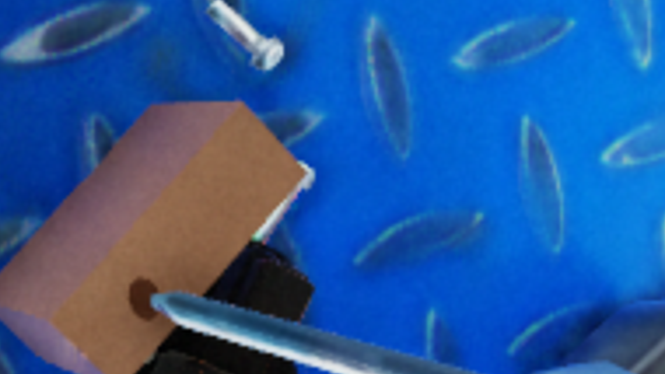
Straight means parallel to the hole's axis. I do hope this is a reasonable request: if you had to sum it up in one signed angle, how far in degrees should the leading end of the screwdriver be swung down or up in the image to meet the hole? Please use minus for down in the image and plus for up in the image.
-3°

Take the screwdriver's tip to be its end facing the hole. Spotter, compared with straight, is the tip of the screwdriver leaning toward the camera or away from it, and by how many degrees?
Toward the camera, 7°

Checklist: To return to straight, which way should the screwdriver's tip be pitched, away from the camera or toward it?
The tip should be pitched 7° away from the camera.
